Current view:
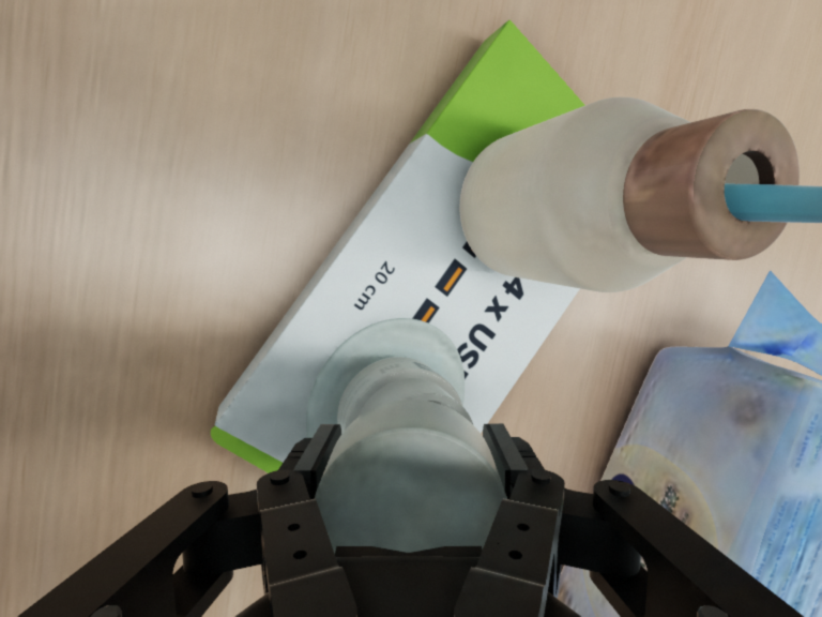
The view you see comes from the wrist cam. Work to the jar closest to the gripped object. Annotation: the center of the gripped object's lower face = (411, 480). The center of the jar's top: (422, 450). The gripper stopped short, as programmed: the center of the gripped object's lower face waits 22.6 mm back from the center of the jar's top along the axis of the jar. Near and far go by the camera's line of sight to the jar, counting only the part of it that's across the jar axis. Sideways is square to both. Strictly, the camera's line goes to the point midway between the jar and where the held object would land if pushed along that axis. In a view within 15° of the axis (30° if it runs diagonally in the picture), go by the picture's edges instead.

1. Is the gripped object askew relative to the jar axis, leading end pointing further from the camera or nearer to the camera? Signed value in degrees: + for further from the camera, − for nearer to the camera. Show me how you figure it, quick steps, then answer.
Leading end at (411, 480)
20 mm back along its center line: (410, 517)
If it were straight, that would be at (434, 516)
The difference has a component of 11.6 px nearer to the camera
At about 3.04 px/mm, that's 11.6 / 3.04 = 3.8 mm
Its tail end leans asin(3.8 / 20) = 11° that way, so its leading end points further from the camera
Answer: +11
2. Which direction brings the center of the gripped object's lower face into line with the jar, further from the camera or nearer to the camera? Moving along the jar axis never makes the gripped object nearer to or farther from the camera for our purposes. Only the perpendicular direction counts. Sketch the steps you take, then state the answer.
Leading end at (411, 480), jar at (422, 450)
Gap along the axis ≈ 22.6 mm
Pushed straight on, it lands at (392, 448)
Its miss has a component of 19.4 px nearer to the camera
Scale that way ≈ 2.39 px/mm
Offset = 19.4 / 2.39 = 8.1 mm
Answer: Further
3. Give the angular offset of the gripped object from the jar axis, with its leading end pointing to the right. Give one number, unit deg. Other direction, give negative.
+15
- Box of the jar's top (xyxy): [364, 392, 476, 504]
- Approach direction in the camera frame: [-0.31, -0.16, 0.94]
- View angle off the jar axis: 33 degrees
